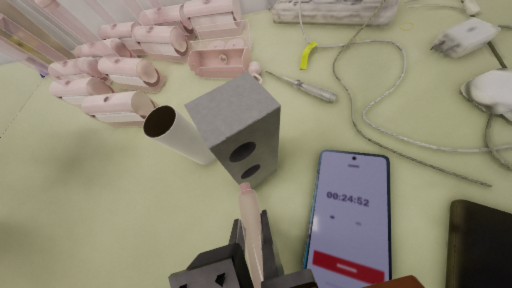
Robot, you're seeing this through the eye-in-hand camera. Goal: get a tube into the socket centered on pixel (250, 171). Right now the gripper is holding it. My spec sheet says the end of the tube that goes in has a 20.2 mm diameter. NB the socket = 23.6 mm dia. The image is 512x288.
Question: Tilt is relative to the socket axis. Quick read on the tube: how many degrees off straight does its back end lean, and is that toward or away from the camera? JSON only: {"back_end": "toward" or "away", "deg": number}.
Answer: {"back_end": "toward", "deg": 5.5}
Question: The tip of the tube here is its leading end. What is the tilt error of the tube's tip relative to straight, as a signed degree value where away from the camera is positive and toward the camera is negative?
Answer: +5.5°
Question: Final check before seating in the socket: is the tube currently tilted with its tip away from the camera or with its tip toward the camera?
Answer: It is tilted with its tip 5.5° away from the camera.
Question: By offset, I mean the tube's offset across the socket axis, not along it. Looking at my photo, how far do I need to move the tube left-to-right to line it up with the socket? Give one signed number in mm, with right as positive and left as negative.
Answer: +12.7 mm
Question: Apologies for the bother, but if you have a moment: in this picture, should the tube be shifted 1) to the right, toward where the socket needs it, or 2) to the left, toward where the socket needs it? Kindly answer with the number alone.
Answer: 1
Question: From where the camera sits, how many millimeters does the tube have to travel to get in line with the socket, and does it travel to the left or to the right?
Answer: 12.7 mm, to the right
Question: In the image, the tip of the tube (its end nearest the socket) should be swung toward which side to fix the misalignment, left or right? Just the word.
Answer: left
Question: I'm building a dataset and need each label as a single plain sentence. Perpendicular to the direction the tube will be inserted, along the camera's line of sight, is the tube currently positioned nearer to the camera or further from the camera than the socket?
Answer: It is positioned further from the camera.
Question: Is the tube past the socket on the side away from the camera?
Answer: Yes
